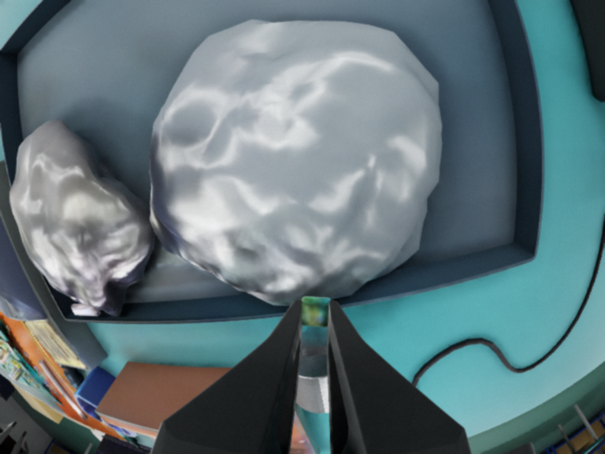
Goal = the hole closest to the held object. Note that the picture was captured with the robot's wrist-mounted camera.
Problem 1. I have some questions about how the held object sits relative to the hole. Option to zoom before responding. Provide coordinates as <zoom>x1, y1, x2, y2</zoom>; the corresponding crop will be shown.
<zoom>250, 270, 360, 380</zoom>
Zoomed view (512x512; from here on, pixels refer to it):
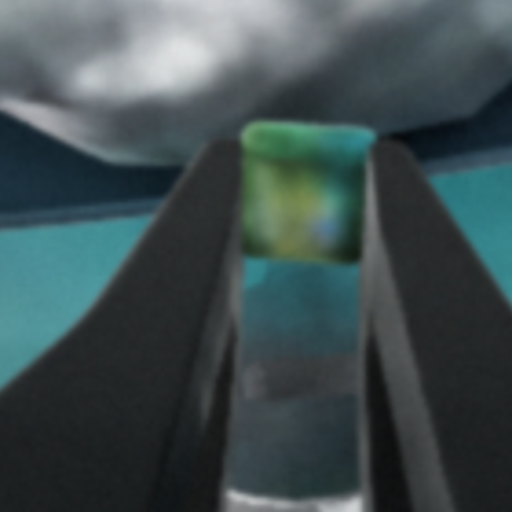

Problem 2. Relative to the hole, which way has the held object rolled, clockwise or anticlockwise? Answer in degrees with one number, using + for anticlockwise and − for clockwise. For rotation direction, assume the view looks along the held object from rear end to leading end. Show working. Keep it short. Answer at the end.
Across its leading end, its midline runs from (234, 248) to (366, 257)
Matched to the hole, that would run from (234, 249) to (366, 256)
So it's rolled about 1° clockwise
Final answer: -1

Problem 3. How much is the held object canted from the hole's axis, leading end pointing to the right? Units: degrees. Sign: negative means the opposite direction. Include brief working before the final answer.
Leading end at (300, 253)
10 mm back along its center line: (308, 166)
If it were straight, that would be at (286, 166)
The difference has a component of 22.2 px to the right
At about 11.6 px/mm, that's 22.2 / 11.6 = 1.9 mm
Its rear end leans asin(1.9 / 10) = 11° that way, so its leading end points to the left
Final answer: -11

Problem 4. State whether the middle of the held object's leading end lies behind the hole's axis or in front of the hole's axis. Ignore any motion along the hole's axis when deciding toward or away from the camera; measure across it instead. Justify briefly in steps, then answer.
Leading end at (300, 253), hole at (308, 377)
Gap along the axis ≈ 20.4 mm
Pushed straight in, it lands at (325, 402)
Its miss has a component of 28.3 px toward the viewer
Scale that way ≈ 6.96 px/mm
Offset = 28.3 / 6.96 = 4.1 mm
Final answer: in front

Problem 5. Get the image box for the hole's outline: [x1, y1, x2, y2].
[241, 352, 375, 401]

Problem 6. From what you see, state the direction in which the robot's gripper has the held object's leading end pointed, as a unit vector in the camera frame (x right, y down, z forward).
[-0.04, 0.94, 0.34]

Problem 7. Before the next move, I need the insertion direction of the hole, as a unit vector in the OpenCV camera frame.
[0.15, 0.93, 0.33]
